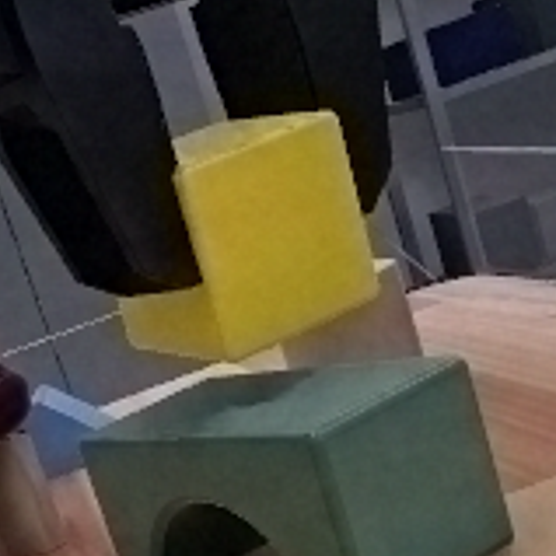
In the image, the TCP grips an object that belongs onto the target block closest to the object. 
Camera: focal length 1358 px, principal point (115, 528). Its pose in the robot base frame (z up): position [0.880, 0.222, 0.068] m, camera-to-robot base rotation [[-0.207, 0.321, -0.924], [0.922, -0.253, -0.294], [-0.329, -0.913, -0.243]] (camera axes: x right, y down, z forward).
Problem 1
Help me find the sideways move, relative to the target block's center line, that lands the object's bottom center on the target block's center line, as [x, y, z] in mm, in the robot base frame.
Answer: [12.8, -1.6, 0.0]
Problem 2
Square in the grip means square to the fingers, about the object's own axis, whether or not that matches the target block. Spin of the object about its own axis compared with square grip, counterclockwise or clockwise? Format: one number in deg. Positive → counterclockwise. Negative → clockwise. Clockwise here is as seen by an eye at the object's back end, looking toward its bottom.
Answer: -2
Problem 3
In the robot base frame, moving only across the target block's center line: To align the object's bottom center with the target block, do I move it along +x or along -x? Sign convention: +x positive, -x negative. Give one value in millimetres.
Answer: +12.8
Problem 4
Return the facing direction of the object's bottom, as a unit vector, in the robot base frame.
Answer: [-0.11, -0.07, -0.99]
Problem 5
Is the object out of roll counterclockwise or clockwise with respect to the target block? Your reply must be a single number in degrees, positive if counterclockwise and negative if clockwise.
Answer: -5
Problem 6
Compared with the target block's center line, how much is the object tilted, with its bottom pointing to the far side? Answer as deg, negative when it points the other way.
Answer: +7
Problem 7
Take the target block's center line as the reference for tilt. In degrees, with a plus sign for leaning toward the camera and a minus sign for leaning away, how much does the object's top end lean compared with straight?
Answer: +7°
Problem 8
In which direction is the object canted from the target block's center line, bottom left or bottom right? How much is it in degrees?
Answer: left, 3 degrees
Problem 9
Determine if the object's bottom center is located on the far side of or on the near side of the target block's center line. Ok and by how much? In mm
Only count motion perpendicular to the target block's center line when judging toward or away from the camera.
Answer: Hard to tell from this view: somewhere between 10.0 mm to the far side and 23.0 mm to the far side. I'd look again from closer, or from another side.
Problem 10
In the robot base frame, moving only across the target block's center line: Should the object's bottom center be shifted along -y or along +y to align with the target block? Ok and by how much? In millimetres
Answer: -y, 1.6 mm
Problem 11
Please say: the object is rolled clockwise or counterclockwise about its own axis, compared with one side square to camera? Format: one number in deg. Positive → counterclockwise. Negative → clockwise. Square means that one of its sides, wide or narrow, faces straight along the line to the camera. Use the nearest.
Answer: +32
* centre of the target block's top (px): (250, 398)
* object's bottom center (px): (253, 324)
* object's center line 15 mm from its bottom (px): (229, 232)
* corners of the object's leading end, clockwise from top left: (130, 351), (271, 287), (384, 296), (231, 368)
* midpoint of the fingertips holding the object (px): (246, 253)
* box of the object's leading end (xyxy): [130, 287, 384, 368]
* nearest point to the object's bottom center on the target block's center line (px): (233, 343)
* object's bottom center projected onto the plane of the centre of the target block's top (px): (269, 376)
